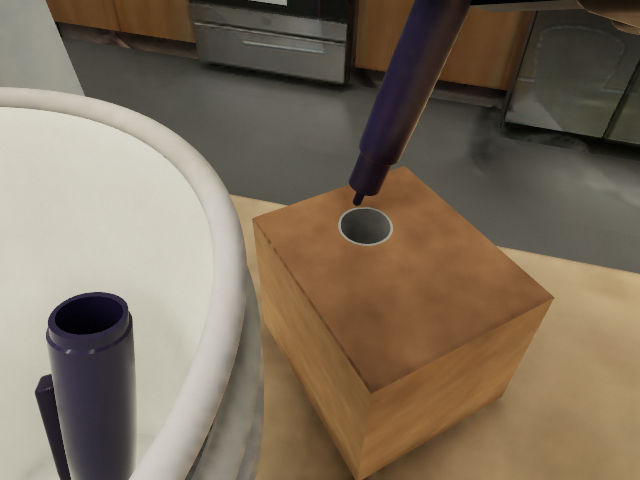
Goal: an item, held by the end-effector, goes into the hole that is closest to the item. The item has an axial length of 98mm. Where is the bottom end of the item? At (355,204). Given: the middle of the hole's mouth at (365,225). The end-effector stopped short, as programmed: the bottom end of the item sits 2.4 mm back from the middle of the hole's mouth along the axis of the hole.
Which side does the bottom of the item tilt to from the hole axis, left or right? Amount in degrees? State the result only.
left, 15 degrees
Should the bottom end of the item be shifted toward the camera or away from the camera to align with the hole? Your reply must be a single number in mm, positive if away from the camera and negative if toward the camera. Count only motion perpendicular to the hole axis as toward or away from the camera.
-5.9
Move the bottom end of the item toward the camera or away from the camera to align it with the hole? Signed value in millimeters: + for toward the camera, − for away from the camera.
5.9
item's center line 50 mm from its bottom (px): (427,39)
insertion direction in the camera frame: [-0.01, 0.72, 0.70]
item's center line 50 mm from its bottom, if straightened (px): (368,30)
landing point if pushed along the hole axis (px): (355,211)
